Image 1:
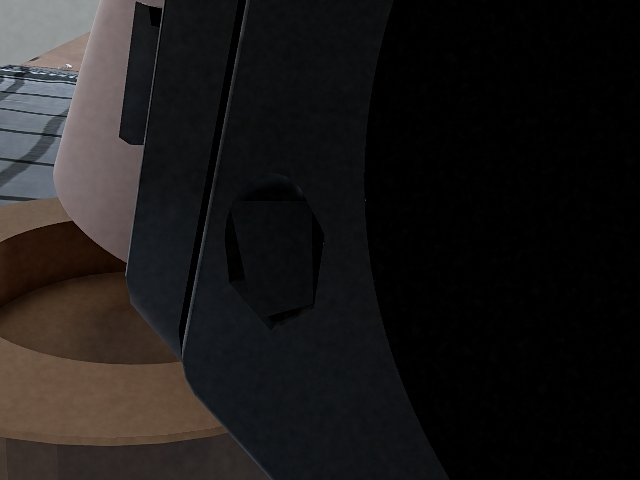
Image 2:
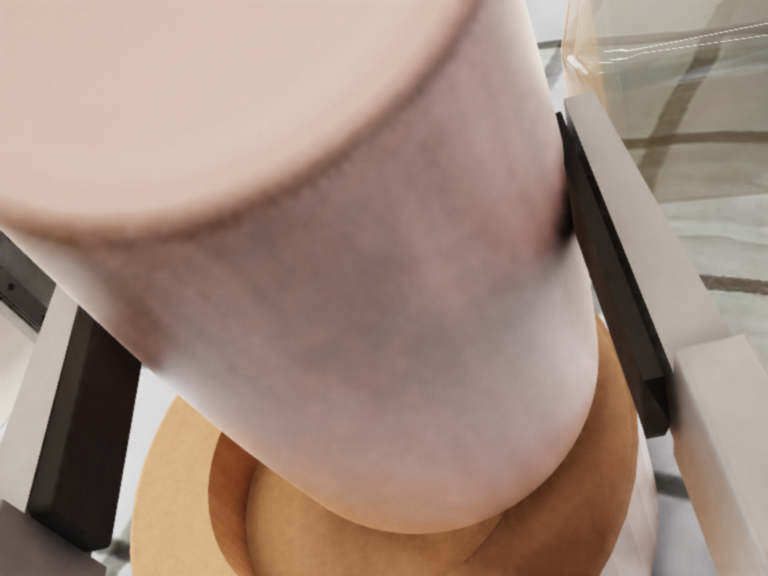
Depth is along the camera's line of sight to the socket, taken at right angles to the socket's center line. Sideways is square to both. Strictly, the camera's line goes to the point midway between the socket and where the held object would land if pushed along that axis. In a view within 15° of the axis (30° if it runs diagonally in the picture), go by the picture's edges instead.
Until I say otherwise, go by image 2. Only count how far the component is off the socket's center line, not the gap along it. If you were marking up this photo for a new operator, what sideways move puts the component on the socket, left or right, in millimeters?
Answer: Left, 21.1 mm

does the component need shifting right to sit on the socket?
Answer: no

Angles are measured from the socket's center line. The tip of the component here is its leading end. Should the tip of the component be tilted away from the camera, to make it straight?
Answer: No

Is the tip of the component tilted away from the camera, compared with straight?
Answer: Yes
